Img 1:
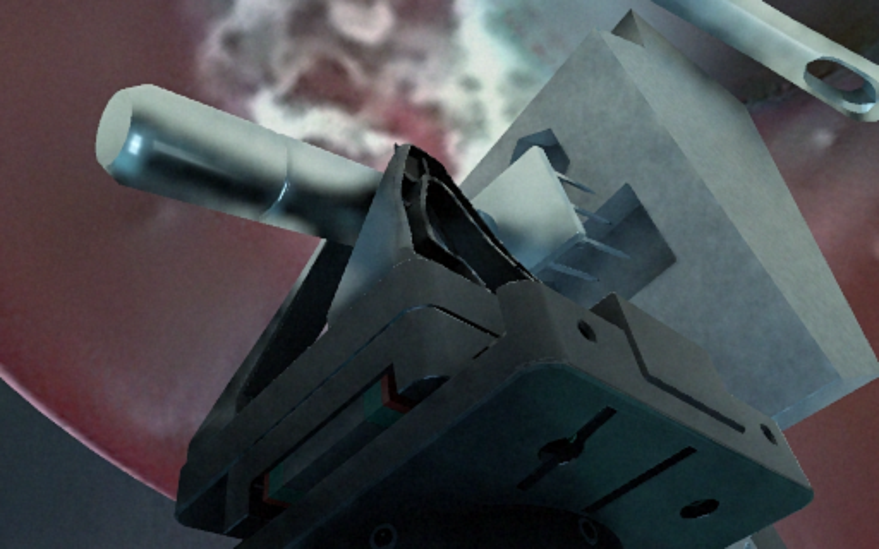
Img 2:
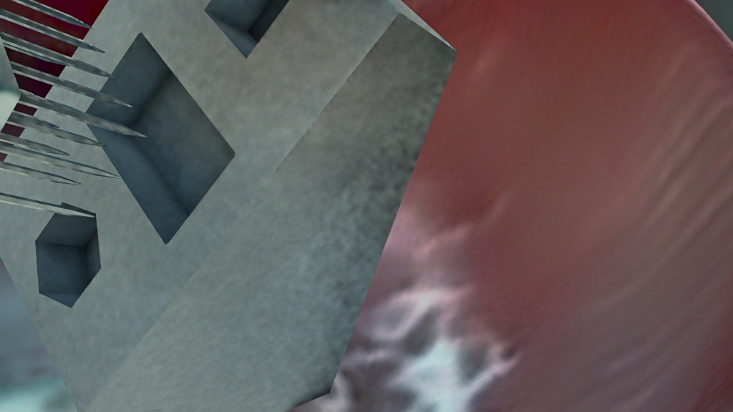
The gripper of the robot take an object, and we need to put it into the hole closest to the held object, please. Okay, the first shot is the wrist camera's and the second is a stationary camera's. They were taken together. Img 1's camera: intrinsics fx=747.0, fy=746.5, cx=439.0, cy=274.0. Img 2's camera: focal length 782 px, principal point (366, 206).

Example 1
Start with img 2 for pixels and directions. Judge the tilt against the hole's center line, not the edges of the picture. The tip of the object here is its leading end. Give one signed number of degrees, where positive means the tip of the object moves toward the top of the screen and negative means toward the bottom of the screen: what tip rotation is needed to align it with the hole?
2

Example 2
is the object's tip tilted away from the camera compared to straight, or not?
no

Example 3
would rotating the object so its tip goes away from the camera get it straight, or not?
yes
